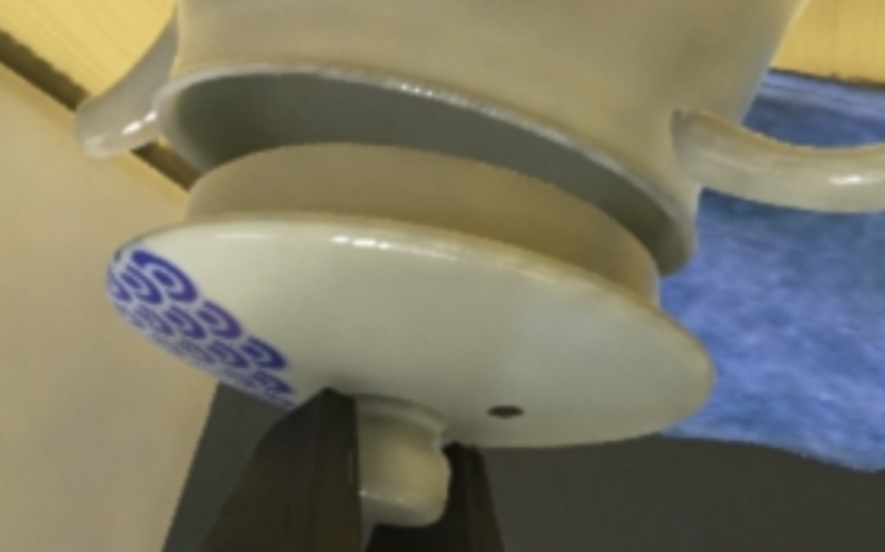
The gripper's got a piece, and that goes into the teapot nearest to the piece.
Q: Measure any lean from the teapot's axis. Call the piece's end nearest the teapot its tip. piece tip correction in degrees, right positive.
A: 5

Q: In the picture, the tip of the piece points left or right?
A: left

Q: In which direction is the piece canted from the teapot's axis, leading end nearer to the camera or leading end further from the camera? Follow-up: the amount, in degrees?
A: further, 7°

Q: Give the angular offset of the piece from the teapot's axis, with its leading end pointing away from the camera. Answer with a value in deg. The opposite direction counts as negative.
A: 7

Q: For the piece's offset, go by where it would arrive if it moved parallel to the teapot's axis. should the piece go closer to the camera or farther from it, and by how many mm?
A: farther from the camera, 2.2 mm

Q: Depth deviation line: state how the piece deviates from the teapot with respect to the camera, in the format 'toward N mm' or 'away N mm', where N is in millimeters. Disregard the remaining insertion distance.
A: toward 2.2 mm

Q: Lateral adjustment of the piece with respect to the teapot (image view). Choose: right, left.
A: Left

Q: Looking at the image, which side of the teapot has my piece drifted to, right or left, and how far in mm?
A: Right, 1.9 mm
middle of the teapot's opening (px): [415, 193]
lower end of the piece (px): [417, 249]
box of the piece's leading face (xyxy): [187, 138, 659, 332]
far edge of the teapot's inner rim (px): [399, 256]
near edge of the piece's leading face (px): [443, 148]
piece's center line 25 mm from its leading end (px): [378, 480]
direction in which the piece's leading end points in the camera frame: [0.18, -0.86, 0.48]
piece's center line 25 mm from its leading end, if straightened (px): [355, 479]
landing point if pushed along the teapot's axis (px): [432, 192]
